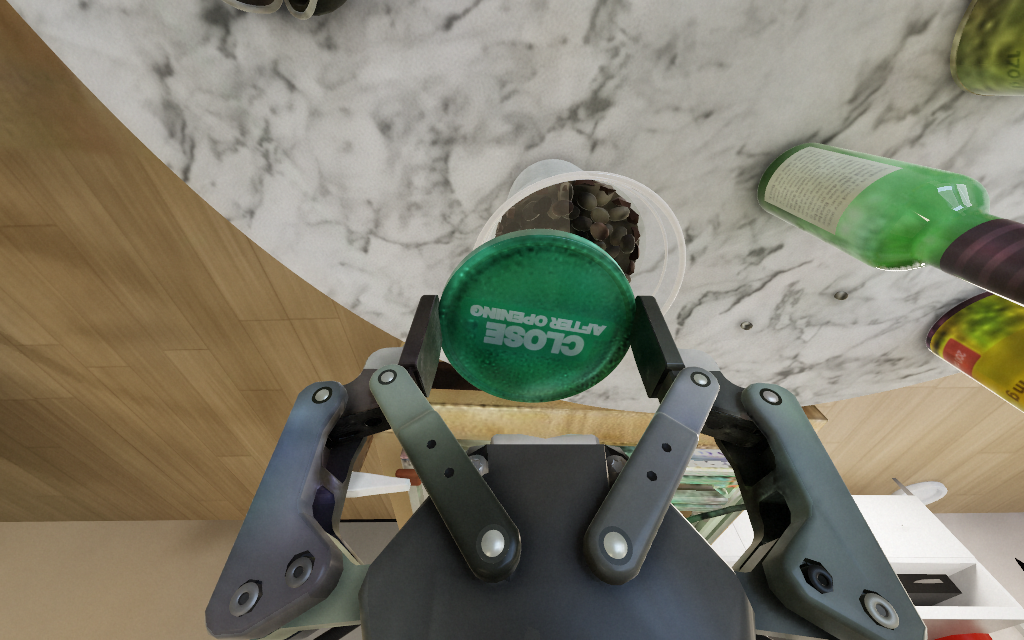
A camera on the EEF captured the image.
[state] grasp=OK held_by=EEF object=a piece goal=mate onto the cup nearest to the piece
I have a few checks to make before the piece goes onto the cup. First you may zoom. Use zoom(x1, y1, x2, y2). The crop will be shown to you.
zoom(330, 0, 890, 560)
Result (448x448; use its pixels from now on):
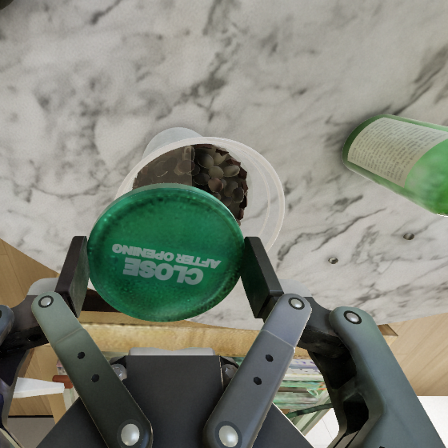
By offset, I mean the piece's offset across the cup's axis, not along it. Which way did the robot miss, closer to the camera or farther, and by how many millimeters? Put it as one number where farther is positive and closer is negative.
+9 mm
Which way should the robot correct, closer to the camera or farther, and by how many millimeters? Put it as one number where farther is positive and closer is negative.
-9 mm
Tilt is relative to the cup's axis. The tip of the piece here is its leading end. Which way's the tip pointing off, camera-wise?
Away from the camera.
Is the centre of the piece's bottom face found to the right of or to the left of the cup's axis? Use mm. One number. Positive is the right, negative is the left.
-21
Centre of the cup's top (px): (196, 228)
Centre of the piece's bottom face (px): (164, 258)
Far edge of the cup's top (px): (204, 289)
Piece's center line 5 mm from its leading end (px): (164, 263)
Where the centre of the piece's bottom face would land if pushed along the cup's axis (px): (163, 247)
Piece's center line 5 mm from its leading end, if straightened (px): (164, 264)
